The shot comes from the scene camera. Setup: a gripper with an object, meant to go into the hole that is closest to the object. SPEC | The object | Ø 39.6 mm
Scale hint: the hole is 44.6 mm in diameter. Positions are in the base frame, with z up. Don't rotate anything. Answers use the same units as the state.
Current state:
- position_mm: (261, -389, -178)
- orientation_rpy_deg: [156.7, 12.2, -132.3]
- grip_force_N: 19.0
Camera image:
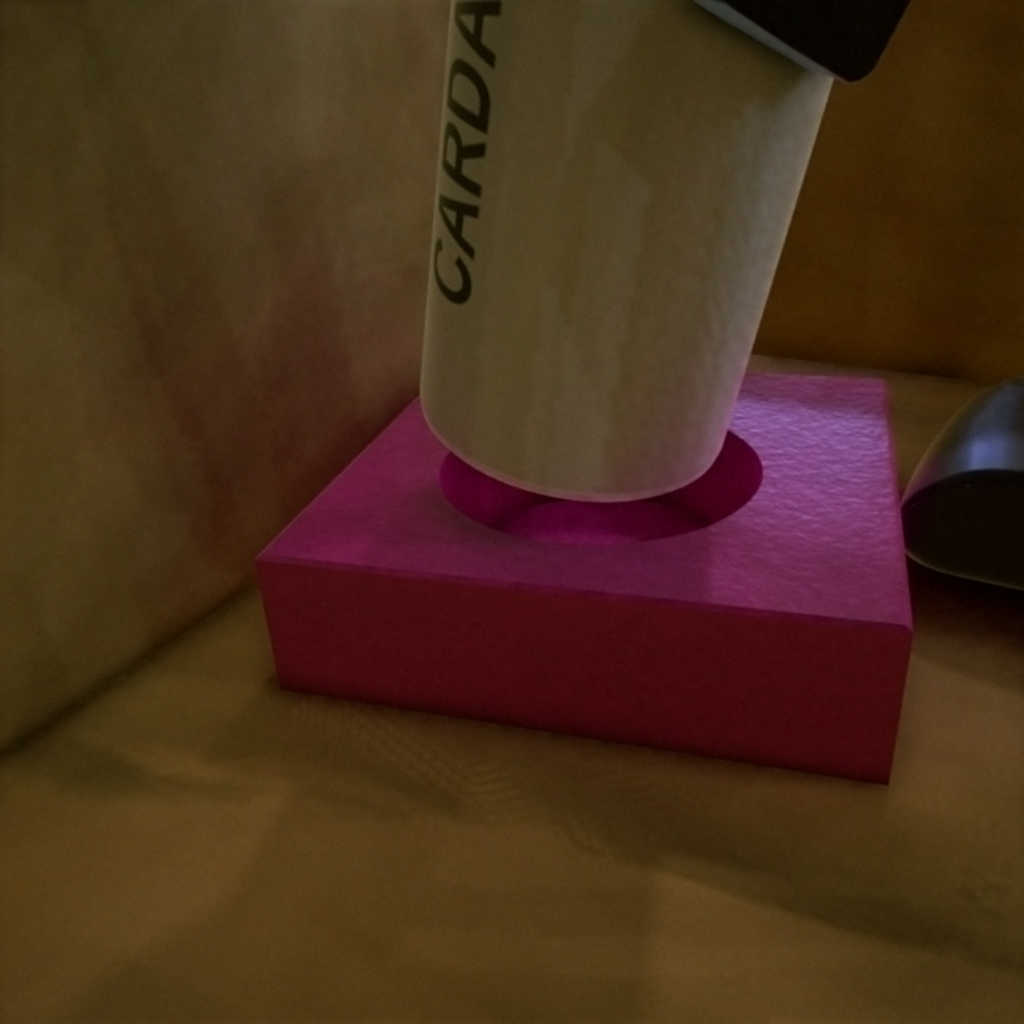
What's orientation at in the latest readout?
[156.7, 12.2, -132.3]
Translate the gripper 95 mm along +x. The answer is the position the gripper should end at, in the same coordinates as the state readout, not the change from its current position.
(356, -389, -178)
